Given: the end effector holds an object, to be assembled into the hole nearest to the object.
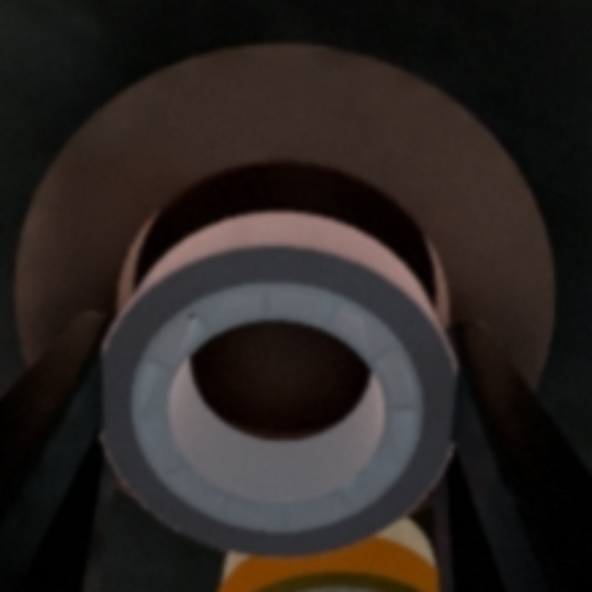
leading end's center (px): (280, 363)
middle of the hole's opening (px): (281, 321)
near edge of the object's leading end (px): (295, 212)
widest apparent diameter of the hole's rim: 331 px
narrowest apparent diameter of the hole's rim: 301 px
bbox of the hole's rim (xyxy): [117, 160, 447, 462]
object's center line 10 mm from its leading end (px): (278, 392)
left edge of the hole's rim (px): (117, 302)
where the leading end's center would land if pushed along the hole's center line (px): (281, 361)
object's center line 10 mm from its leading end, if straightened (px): (278, 392)

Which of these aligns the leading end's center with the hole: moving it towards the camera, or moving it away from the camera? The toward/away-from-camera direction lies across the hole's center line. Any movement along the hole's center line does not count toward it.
towards

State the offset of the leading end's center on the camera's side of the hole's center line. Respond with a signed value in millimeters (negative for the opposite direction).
-6.1

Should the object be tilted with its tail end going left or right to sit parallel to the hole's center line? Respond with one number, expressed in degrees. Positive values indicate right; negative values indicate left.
0
